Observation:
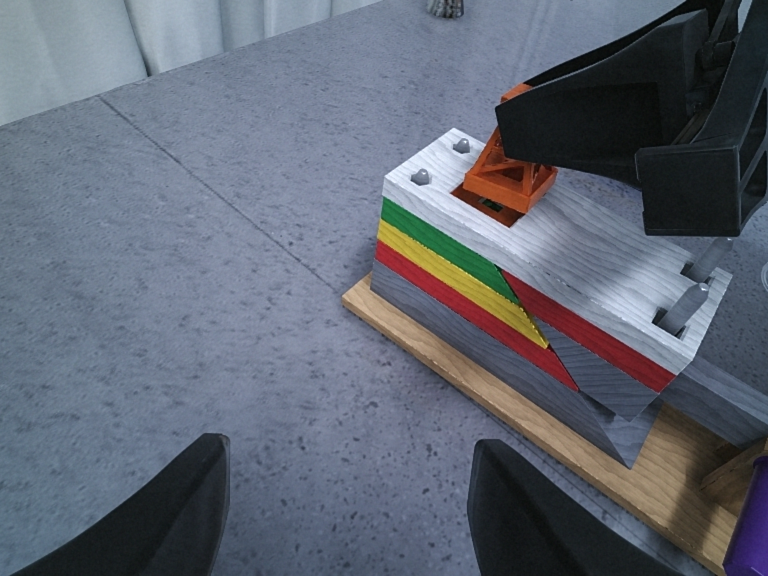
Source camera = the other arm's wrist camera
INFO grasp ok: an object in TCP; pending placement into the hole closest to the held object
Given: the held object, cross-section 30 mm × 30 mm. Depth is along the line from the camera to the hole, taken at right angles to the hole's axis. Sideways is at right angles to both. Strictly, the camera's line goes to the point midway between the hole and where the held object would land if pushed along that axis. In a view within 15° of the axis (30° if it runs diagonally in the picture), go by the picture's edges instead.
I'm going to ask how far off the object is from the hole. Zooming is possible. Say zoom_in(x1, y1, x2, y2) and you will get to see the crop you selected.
zoom_in(390, 90, 570, 270)
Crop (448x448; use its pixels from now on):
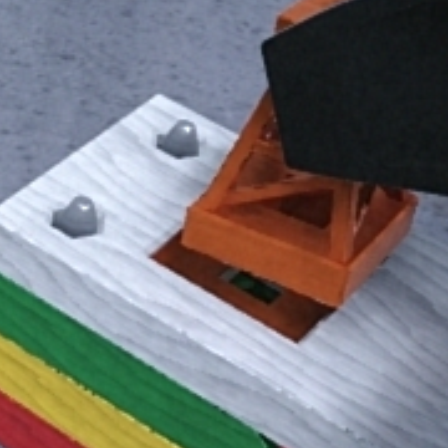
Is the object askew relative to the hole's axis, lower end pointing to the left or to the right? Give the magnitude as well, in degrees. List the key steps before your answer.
Lower end at (295, 241)
10 mm back along its center line: (307, 191)
If it were straight, that would be at (312, 195)
The difference has a component of 5.8 px to the left
At about 5.97 px/mm, that's 5.8 / 5.97 = 1.0 mm
Its rear end leans asin(1.0 / 10) = 6° that way, so its lower end points to the right
=> 6 deg right
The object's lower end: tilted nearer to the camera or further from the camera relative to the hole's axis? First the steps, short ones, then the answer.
Lower end at (295, 241)
10 mm back along its center line: (307, 191)
If it were straight, that would be at (312, 195)
The difference has a component of 2.9 px further from the camera
At about 3.42 px/mm, that's 2.9 / 3.42 = 0.8 mm
Its rear end leans asin(0.8 / 10) = 5° that way, so its lower end points nearer to the camera
=> Nearer
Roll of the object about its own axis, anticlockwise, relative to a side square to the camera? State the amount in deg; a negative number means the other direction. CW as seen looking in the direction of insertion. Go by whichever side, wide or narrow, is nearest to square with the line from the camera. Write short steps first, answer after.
Across its lower end, its midline runs from (219, 211) to (374, 272)
Square to the camera, that would run from (210, 224) to (381, 258)
So it's rolled about 19° clockwise
=> -19
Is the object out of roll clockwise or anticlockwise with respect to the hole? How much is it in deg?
2 deg anticlockwise
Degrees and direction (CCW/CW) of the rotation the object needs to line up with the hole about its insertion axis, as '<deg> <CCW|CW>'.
2 CW
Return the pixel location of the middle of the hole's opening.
(265, 255)
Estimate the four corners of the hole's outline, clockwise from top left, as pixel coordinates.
(142, 253), (237, 176), (385, 257), (298, 343)
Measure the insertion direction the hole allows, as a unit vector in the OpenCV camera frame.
[-0.11, 0.64, 0.76]
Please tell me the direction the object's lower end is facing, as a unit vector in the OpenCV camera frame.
[-0.05, 0.73, 0.68]
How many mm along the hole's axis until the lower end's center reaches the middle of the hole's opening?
4.6 mm
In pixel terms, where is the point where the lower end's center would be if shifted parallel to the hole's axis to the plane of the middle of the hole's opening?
(287, 261)
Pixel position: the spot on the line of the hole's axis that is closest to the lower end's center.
(273, 234)
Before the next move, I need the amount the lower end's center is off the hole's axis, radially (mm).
4.0
